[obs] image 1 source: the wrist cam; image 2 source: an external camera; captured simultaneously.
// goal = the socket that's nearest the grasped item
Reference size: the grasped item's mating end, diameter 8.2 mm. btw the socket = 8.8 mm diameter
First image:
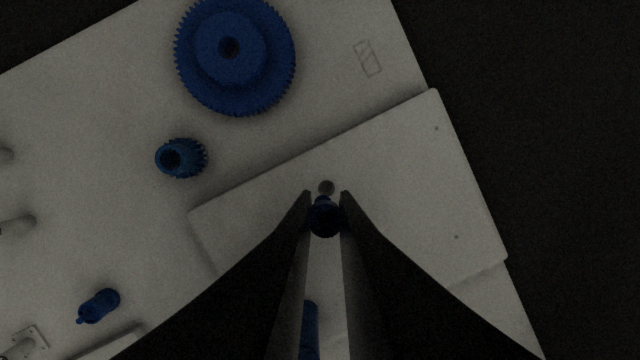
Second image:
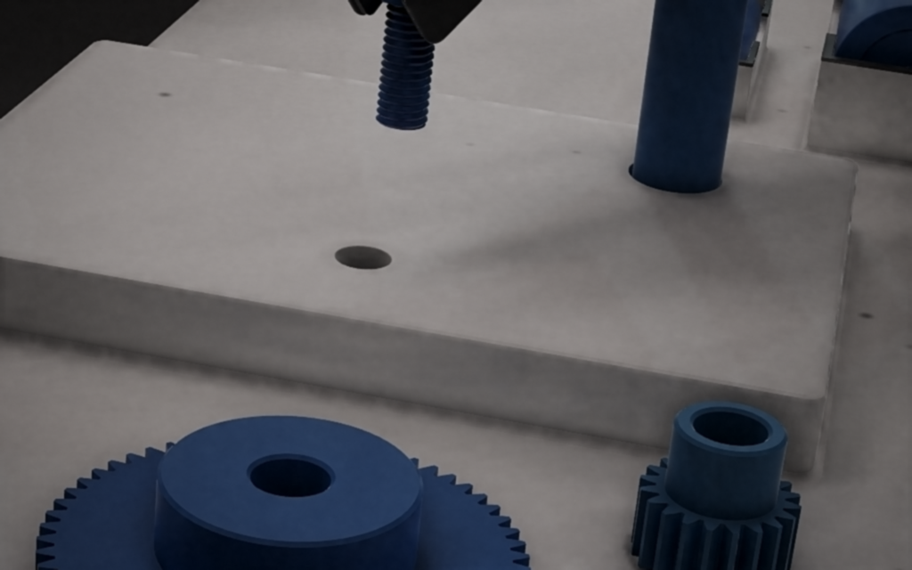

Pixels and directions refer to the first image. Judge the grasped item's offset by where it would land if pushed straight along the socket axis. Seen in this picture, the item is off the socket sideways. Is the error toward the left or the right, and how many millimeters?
Toward the left, 2.7 mm
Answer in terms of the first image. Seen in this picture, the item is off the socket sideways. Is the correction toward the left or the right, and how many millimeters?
Toward the right, 2.7 mm
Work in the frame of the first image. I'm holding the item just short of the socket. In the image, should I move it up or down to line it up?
up
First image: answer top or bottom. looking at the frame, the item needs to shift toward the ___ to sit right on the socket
top
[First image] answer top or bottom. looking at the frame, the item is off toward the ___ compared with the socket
bottom
